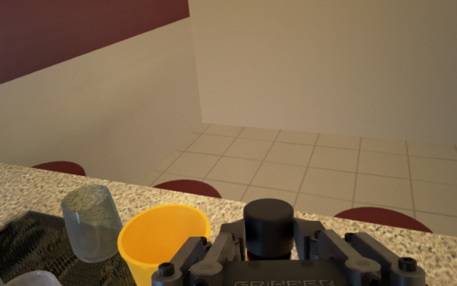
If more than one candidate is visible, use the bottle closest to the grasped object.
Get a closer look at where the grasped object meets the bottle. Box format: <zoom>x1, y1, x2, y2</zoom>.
<zoom>210, 176, 320, 286</zoom>
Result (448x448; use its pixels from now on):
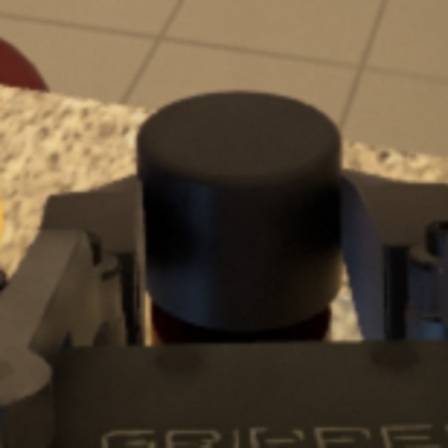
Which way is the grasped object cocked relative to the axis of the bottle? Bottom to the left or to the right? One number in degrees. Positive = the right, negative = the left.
0
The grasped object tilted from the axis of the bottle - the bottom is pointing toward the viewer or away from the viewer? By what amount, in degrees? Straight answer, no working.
Toward, 11 deg
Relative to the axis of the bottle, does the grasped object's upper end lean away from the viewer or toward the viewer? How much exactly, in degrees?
Away, 11 deg
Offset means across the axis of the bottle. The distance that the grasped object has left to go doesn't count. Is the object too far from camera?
Yes
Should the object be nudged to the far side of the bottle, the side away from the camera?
No
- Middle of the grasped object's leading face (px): [241, 272]
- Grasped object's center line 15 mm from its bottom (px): [239, 185]
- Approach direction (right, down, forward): [0.07, 0.89, 0.45]
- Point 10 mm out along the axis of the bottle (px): [238, 252]
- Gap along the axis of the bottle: 4.2 mm
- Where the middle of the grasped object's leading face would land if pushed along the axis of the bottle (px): [241, 293]
